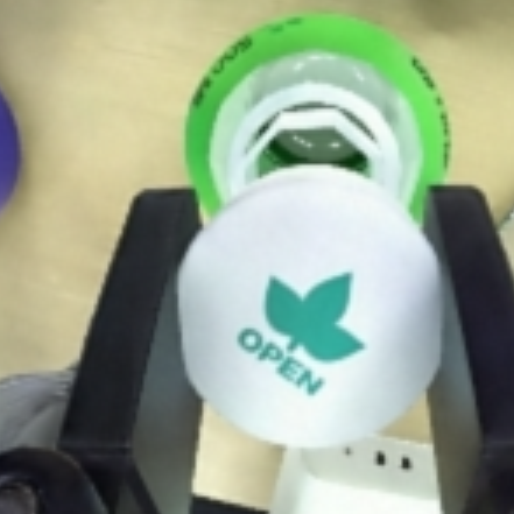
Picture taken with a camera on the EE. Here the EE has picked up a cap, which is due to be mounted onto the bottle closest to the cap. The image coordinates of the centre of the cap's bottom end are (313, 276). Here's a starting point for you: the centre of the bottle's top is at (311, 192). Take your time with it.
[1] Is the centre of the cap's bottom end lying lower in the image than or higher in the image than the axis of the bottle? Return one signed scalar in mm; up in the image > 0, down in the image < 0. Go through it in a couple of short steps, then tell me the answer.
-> Leading end at (313, 276), bottle at (311, 192)
Gap along the axis ≈ 18.2 mm
Pushed straight on, it lands at (316, 239)
Its miss has a component of 46.9 px down in the image
Scale that way ≈ 6.11 px/mm
Offset = 46.9 / 6.11 = 7.7 mm
So: -7.7
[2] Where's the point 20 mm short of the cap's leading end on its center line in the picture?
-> (309, 320)
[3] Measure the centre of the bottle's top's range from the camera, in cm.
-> 10.1 cm
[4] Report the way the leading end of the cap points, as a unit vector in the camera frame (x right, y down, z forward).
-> [0.01, -0.21, 0.98]
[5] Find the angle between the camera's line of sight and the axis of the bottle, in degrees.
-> 12°
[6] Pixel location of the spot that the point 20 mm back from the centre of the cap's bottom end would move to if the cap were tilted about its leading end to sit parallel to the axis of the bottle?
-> (309, 340)
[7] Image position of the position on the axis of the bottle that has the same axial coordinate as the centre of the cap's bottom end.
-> (307, 221)
